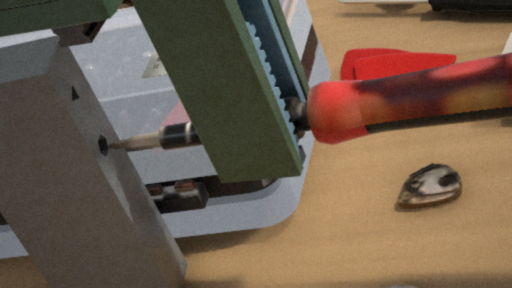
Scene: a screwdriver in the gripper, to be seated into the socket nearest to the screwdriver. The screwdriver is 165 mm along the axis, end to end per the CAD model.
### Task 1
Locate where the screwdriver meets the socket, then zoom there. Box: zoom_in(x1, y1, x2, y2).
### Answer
zoom_in(70, 70, 210, 210)
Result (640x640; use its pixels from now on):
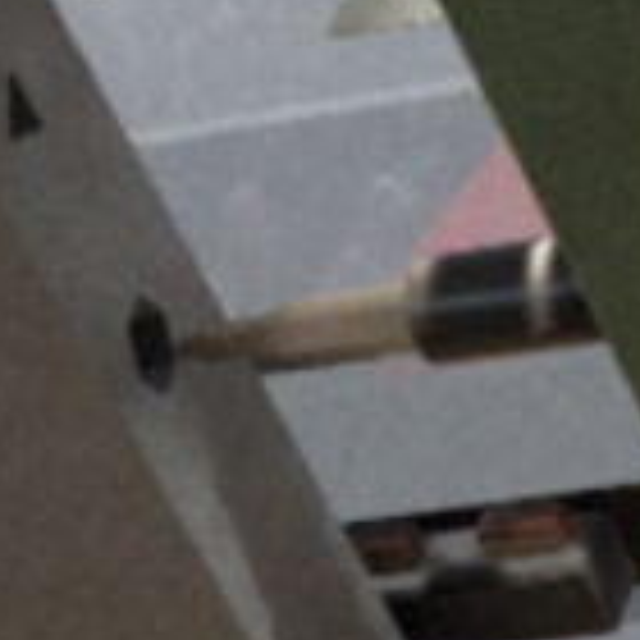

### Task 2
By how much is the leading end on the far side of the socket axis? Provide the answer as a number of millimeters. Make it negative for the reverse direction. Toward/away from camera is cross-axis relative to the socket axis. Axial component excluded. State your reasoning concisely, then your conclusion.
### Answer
Leading end at (179, 350), socket at (152, 345)
Gap along the axis ≈ 0.3 mm
Pushed straight in, it lands at (175, 350)
Its miss has a component of 21.6 px further from the camera
Scale that way ≈ 6.67 px/mm
Offset = 21.6 / 6.67 = 3.2 mm
Answer: 3.2

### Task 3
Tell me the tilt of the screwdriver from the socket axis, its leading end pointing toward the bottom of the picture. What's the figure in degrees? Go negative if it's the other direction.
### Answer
-2

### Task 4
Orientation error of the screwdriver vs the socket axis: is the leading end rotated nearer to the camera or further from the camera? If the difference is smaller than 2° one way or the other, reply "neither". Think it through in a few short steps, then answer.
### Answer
If it were straight, the screwdriver would be seen about 65° from end-on
It's seen about 60° from end-on
Its tail end leans 65 - 60 = 5° nearer to the camera, so its leading end points further from the camera
Answer: Further

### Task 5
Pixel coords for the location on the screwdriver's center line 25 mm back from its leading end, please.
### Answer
(522, 297)

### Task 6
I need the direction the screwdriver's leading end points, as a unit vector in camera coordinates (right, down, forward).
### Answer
[-0.91, 0.13, 0.39]

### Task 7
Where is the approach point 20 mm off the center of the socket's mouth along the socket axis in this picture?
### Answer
(438, 292)

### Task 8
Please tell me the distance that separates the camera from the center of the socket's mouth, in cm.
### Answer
34.4 cm

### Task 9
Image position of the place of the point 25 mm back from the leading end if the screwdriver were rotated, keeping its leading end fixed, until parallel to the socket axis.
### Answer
(535, 284)

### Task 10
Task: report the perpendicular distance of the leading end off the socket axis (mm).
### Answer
3.3 mm
